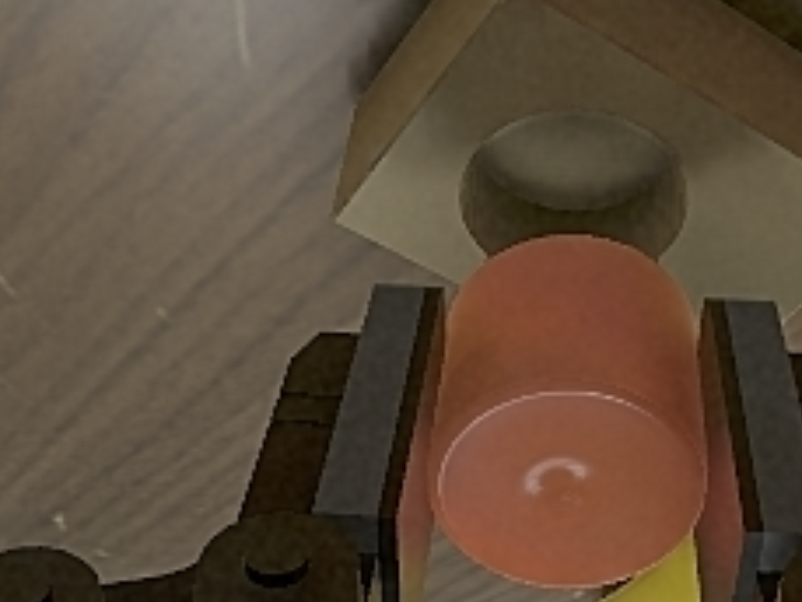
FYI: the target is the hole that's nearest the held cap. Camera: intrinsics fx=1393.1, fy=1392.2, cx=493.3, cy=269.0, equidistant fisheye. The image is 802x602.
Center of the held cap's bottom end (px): x=571, y=343
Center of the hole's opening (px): x=573, y=202
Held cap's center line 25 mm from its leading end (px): x=566, y=494
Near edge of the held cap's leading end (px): x=574, y=233
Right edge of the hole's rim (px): x=688, y=205
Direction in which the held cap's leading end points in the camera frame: [0.07, -0.52, 0.85]
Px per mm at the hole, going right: 8.2
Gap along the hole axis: 26 mm
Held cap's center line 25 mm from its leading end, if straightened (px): x=566, y=530
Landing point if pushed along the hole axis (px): x=575, y=190

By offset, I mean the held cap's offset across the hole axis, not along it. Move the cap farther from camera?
Yes

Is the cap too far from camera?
No

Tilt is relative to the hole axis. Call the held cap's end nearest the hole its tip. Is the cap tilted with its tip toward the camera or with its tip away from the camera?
It's tilted 11.4° with its tip away from the camera.

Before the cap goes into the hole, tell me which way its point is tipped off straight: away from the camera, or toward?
Away
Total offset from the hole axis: 2 mm
